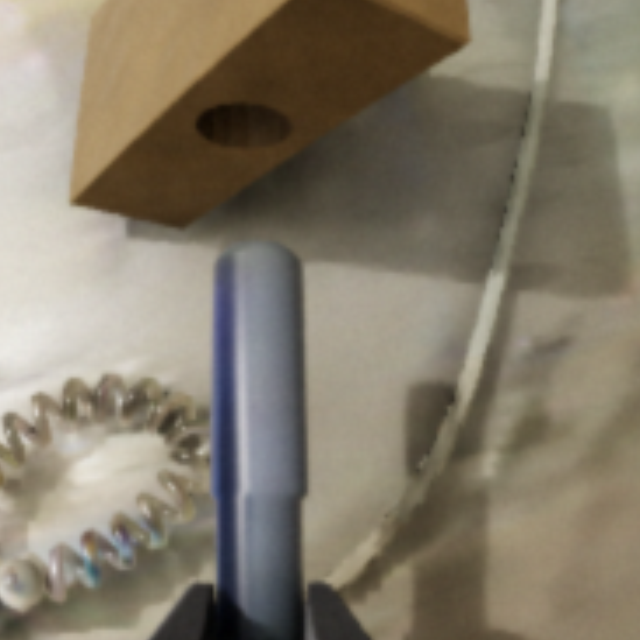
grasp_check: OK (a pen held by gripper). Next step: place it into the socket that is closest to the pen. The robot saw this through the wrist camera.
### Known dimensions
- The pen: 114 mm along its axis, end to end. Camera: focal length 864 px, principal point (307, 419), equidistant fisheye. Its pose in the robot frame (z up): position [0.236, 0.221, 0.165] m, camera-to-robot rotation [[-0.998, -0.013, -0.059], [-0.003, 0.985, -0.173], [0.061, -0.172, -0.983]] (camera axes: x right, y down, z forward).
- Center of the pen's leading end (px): (258, 251)
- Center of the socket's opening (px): (243, 126)
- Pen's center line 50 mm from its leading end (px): (260, 610)
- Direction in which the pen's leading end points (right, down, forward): [-0.01, -0.98, 0.17]
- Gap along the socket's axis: 23.8 mm
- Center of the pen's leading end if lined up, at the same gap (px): (239, 266)
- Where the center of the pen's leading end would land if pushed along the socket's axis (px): (262, 107)
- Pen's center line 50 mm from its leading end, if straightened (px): (254, 610)
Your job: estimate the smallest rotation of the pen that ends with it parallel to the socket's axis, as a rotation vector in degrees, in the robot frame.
[0, 0, -1]
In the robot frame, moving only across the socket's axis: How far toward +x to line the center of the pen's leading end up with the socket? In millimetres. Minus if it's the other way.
2.9
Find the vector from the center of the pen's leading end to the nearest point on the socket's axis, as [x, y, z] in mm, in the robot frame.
[2.9, 0.0, -6.1]
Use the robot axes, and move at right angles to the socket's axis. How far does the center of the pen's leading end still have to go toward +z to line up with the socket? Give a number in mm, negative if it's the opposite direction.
-6.1
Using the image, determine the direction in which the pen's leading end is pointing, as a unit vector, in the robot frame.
[0.02, -1.00, 0.00]
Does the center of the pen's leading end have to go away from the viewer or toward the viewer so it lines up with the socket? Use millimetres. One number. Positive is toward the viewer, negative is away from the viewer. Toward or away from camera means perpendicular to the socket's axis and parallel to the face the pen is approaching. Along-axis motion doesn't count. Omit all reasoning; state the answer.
-6.2
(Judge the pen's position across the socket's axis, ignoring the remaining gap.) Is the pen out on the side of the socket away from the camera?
No
